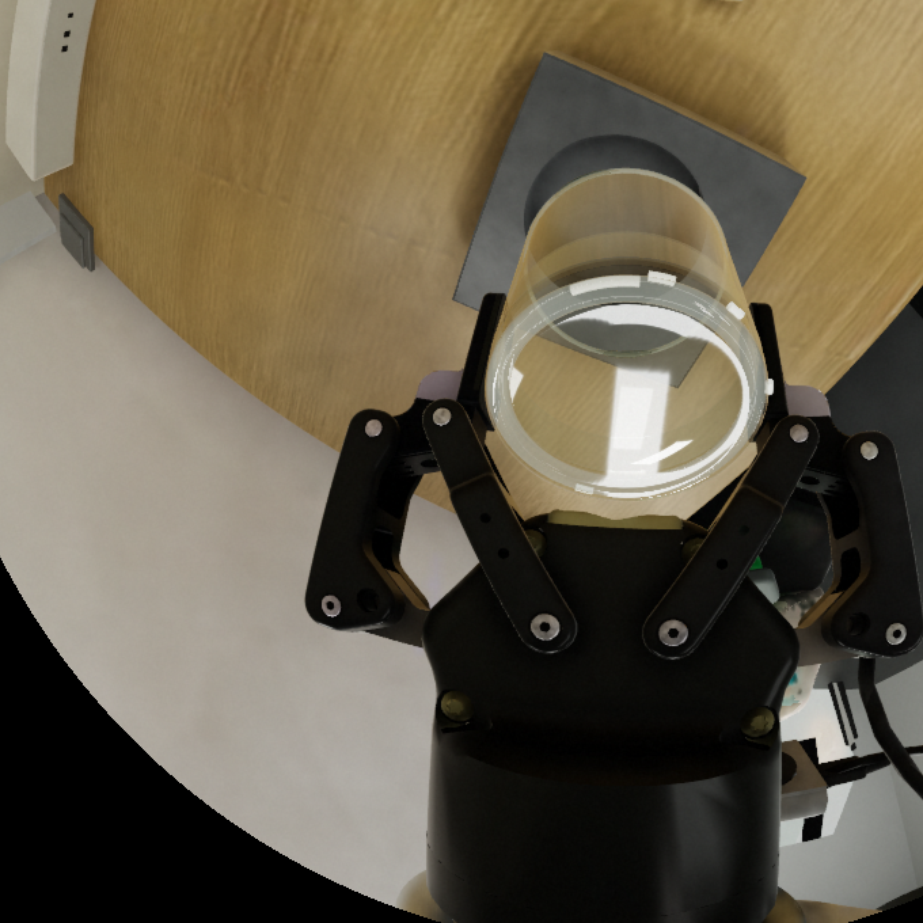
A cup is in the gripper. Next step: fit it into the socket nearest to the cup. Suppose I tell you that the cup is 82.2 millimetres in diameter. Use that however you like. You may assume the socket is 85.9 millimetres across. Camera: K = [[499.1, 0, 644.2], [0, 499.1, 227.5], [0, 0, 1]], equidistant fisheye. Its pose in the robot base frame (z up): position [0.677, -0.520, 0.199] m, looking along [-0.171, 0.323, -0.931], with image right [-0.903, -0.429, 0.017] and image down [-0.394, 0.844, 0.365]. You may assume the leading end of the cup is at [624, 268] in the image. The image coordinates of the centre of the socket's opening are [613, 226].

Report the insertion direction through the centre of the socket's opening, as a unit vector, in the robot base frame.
[0.00, 0.00, -1.00]

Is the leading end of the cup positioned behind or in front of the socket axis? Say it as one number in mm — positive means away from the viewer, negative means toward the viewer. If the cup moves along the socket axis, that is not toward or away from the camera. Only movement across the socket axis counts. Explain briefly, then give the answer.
Leading end at [624, 268], socket at [613, 226]
Gap along the axis ≈ 37.2 mm
Pushed straight in, it lands at [626, 233]
Its miss has a component of 6.1 px away from the viewer
Scale that way ≈ 2.0 px/mm
Offset = 6.1 / 2.0 = 3.0 mm
Final answer: 3.0

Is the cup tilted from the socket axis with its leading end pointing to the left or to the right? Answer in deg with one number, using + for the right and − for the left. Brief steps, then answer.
Leading end at [624, 268]
50 mm back along its center line: [624, 335]
If it were straight, that would be at [621, 339]
The difference has a component of 2.9 px to the right
At about 3.24 px/mm, that's 2.9 / 3.24 = 0.9 mm
Its tail end leans asin(0.9 / 50) = 1° that way, so its leading end points to the left
Final answer: -1

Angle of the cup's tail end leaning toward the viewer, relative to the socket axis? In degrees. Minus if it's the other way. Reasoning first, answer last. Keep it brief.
If it were straight, the cup would be seen about 26° from end-on
It's seen about 24° from end-on
Its tail end leans 26 - 24 = 2° toward the viewer, so its leading end points away from the viewer
Final answer: 2

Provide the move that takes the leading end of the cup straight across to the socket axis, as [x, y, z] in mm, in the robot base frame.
[6.7, -0.8, 0.0]

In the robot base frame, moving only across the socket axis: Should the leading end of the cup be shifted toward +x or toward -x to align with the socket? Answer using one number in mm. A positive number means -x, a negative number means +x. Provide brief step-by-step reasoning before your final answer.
Move to the right ≈ -6.0 mm, along [-0.94, -0.35, 0.00]
Move away from the viewer ≈ -3.0 mm, along [-0.35, 0.94, 0.00]
x: -6.0 × -0.94 + -3.0 × -0.35 = 6.7 mm
Final answer: -6.7

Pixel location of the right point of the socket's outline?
[706, 233]

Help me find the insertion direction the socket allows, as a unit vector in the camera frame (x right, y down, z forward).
[-0.02, -0.37, 0.93]

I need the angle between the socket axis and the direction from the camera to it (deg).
21°

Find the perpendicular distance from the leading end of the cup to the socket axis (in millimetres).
6.7 mm
